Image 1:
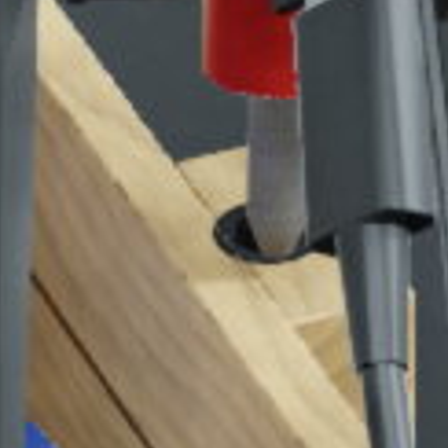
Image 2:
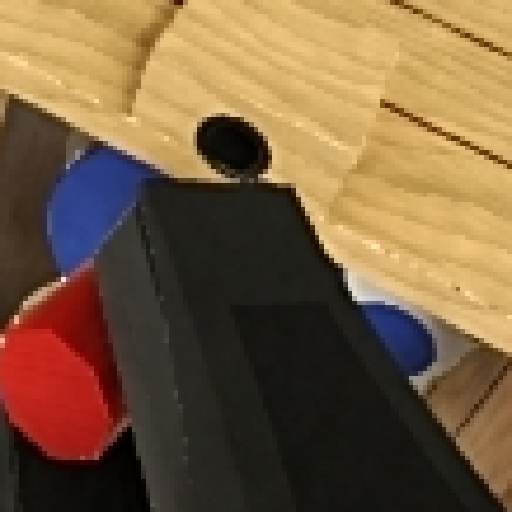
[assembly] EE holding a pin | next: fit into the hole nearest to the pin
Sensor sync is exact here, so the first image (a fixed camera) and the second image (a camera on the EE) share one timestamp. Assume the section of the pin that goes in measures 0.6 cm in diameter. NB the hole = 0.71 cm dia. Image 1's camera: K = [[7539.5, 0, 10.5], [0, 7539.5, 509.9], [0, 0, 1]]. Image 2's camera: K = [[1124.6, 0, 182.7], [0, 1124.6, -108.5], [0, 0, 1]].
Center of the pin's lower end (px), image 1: [276, 254]
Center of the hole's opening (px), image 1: [269, 232]
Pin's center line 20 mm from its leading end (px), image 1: [281, 55]
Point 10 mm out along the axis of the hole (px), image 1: [267, 145]
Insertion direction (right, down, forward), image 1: [0.03, 0.80, 0.59]
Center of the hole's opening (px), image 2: [232, 148]
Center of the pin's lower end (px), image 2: [267, 188]
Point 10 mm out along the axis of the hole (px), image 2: [205, 198]
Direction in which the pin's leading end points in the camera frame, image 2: [0.53, -0.23, 0.82]
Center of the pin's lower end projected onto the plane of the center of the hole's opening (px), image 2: [271, 179]
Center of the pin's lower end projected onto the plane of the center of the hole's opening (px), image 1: [276, 270]

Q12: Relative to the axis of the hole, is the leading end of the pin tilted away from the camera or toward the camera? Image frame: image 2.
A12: Away

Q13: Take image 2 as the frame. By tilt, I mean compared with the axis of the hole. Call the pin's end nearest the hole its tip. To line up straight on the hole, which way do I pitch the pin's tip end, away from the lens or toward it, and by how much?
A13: Toward the lens, 7°

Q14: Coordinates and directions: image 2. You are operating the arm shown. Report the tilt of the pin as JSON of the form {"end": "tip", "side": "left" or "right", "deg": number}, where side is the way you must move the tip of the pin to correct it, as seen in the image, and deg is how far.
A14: {"end": "tip", "side": "left", "deg": 13}

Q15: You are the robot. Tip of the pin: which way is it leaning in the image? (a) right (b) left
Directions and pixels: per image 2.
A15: a

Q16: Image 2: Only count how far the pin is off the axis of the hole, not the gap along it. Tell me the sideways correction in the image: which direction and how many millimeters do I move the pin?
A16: Left, 6.5 mm

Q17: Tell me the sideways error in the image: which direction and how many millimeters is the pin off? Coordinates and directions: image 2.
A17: Right, 6.5 mm

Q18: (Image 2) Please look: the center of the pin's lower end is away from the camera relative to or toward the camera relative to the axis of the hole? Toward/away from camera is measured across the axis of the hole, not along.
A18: Away

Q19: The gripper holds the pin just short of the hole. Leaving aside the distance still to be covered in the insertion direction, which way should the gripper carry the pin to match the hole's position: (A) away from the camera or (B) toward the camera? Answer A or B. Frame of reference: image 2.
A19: B
